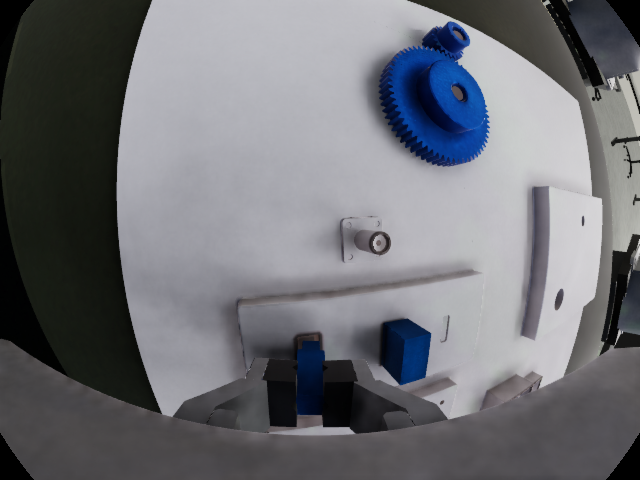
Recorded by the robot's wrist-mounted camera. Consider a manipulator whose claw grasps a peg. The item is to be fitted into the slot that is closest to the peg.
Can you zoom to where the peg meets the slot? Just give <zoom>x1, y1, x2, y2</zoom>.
<zoom>280, 300, 410, 430</zoom>
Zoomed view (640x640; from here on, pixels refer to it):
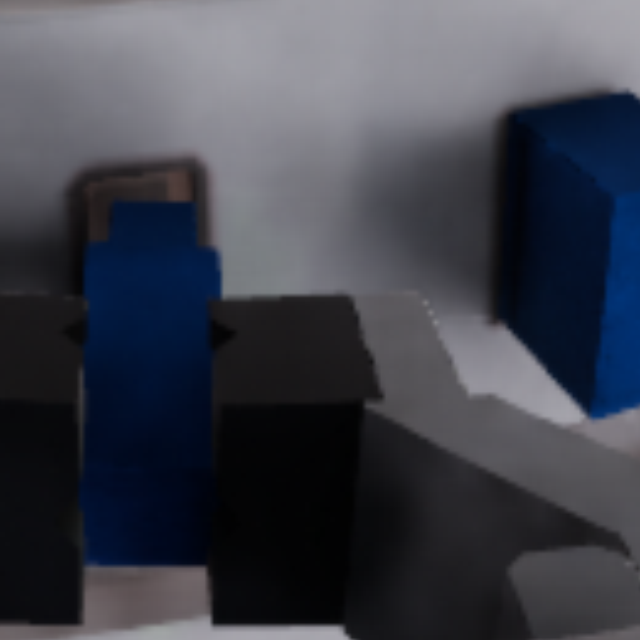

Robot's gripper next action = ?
Tilt the peg's back end 12 degrees right, pivoting on its leading end. Roll it 3 degrees counterclockwise, as seen from its back end. Then guide it straight in.

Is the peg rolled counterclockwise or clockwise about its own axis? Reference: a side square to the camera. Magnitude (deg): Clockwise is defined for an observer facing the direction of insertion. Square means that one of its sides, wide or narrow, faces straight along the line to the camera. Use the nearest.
0 degrees

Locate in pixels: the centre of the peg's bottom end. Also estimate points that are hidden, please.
(152, 293)

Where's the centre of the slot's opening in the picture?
(146, 285)

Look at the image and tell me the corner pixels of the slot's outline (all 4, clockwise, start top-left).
(84, 182), (193, 169), (203, 376), (102, 391)

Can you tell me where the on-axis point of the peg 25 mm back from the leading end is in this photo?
(152, 508)

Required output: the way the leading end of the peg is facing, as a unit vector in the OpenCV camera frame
[-0.03, -0.14, 0.99]

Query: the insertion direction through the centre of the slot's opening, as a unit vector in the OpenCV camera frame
[-0.22, -0.08, 0.97]

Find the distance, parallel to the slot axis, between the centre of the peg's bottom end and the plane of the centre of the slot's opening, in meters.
0.0012 m

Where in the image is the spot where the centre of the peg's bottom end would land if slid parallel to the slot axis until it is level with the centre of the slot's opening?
(150, 285)

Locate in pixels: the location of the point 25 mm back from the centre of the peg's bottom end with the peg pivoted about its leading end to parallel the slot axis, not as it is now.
(229, 487)
